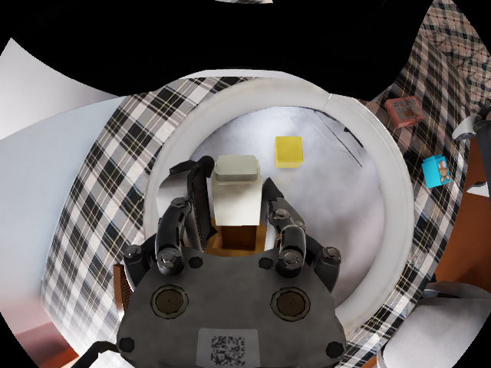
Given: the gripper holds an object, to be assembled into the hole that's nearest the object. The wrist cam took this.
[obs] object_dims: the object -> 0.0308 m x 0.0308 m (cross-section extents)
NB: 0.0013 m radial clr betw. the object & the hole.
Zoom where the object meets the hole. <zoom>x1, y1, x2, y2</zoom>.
<zoom>160, 150, 300, 290</zoom>
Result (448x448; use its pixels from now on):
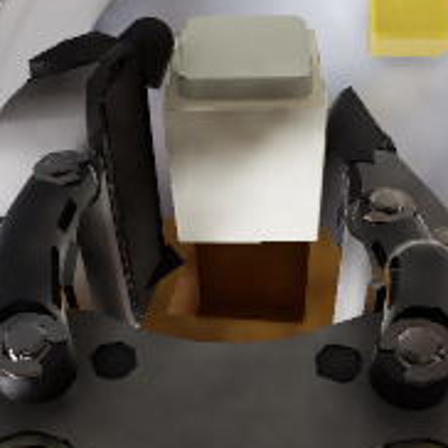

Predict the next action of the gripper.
Tilt the object's rear end 12 degrees away from the camera, pivoting on its leading end. Twist it 7 degrees clockwise, as seen from its rear end. Move the object 2 mm left. Then push it straight in.
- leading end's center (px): [248, 194]
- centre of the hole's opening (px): [243, 275]
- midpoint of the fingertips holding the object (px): [247, 120]
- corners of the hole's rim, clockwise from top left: [194, 235], [310, 241], [303, 323], [166, 313]
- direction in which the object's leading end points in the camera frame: [-0.01, 0.81, 0.58]
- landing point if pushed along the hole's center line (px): [251, 276]
